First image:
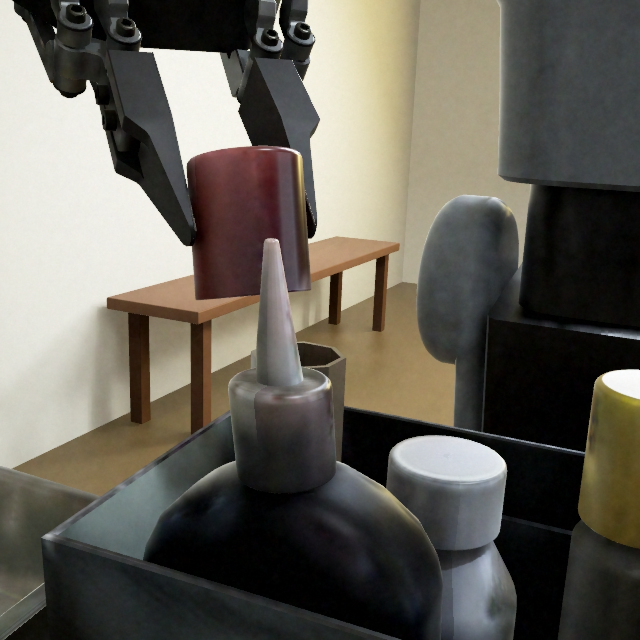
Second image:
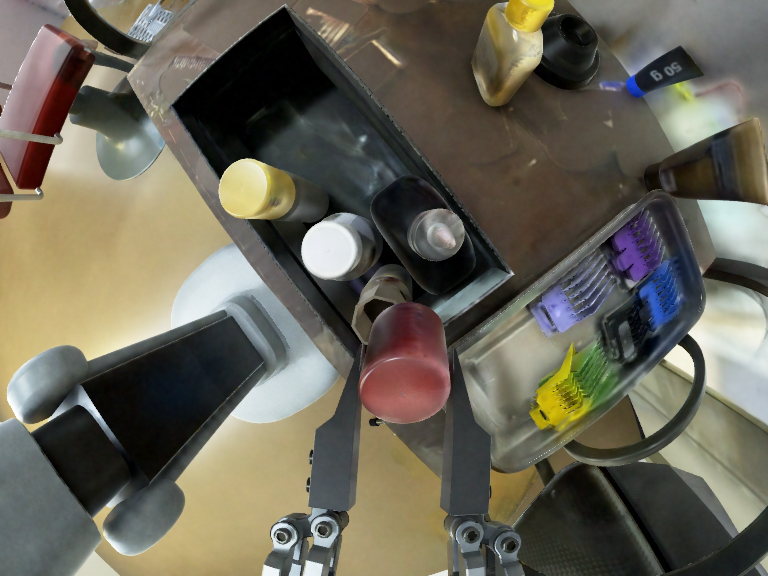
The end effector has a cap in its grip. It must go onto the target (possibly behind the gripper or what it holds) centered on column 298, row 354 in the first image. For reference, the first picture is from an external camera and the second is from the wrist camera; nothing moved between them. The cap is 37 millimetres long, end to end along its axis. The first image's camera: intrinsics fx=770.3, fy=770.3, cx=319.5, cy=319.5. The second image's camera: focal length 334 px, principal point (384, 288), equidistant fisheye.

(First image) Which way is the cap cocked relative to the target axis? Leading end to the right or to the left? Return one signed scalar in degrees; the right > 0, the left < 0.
7
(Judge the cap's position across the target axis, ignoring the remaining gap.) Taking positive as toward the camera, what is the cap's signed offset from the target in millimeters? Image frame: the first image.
+6.0 mm
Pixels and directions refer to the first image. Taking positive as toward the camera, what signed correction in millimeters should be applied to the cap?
-6.0 mm
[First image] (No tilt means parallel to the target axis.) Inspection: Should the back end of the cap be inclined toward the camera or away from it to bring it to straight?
The back end should be inclined 12° toward the camera.
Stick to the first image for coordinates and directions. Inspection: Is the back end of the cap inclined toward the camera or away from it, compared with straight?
The back end is inclined 12° away from the camera.
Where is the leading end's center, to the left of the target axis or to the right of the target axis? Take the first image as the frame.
Left
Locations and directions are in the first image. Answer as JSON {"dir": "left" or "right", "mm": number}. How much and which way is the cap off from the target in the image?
{"dir": "left", "mm": 12.4}
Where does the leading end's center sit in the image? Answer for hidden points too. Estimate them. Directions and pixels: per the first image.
(254, 295)
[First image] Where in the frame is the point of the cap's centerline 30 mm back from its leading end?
(243, 181)
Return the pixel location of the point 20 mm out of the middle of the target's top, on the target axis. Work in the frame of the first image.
(300, 283)
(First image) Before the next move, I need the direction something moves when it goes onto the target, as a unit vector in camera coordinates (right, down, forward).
[-0.04, 0.97, 0.25]
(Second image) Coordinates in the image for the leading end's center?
(407, 335)
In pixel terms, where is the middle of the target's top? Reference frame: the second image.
(378, 322)
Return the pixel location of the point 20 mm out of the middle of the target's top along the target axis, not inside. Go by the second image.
(374, 335)
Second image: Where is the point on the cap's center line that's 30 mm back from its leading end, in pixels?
(407, 380)
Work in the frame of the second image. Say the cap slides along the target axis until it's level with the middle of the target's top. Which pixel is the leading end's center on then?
(407, 323)
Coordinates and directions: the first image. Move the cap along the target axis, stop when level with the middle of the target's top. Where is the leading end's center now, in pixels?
(253, 359)
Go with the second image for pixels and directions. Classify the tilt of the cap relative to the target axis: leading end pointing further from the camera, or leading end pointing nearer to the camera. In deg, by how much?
Nearer, 14°
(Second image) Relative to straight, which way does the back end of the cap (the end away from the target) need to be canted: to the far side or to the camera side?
Camera side
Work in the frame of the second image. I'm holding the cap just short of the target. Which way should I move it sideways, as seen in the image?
Left.
